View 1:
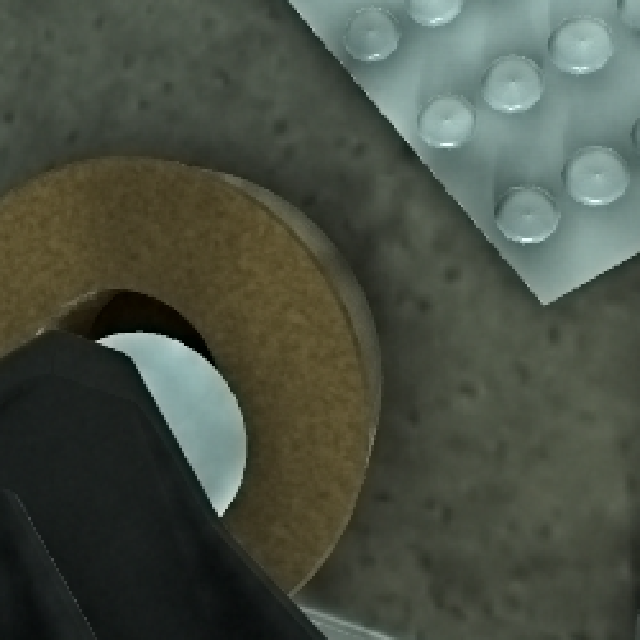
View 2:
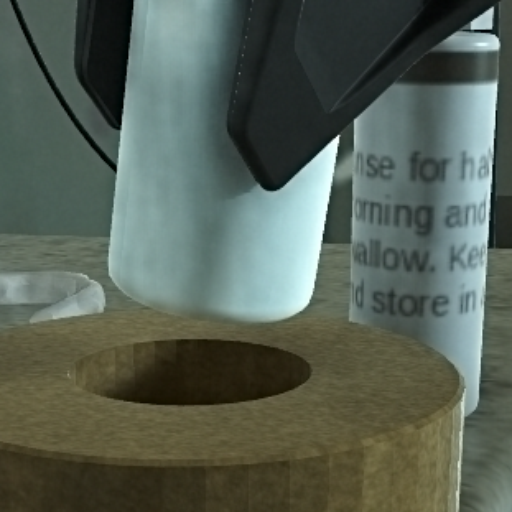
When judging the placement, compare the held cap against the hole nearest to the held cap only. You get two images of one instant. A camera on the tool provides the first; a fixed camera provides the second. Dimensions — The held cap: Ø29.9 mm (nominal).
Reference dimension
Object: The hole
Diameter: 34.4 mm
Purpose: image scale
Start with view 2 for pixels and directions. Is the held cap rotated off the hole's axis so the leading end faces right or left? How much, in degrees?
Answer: left, 8.0°
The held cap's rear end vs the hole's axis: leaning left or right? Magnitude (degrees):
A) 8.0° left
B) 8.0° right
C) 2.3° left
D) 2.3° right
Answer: B
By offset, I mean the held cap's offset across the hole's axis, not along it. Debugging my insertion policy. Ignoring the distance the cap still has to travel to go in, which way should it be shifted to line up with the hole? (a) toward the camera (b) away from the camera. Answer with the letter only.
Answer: a
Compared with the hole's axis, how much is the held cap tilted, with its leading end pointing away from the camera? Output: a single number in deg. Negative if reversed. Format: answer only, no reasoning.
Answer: 5.8
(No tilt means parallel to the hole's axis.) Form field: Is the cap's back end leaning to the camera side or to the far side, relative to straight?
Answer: The back end leans 5.8° to the camera side.
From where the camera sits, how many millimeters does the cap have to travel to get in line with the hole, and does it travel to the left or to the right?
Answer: 3 mm, to the left
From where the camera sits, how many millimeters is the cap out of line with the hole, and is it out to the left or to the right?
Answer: 3 mm, to the right
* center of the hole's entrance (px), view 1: (117, 397)
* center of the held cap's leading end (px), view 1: (152, 427)
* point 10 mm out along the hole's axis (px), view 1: (95, 409)
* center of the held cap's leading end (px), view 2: (209, 292)
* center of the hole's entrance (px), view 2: (191, 369)
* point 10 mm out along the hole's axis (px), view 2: (189, 300)
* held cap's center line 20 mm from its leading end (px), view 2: (227, 156)
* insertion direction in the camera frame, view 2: [-0.01, 0.94, 0.35]
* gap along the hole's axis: 9 mm
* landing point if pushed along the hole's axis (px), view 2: (209, 353)
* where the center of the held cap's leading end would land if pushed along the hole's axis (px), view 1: (170, 413)
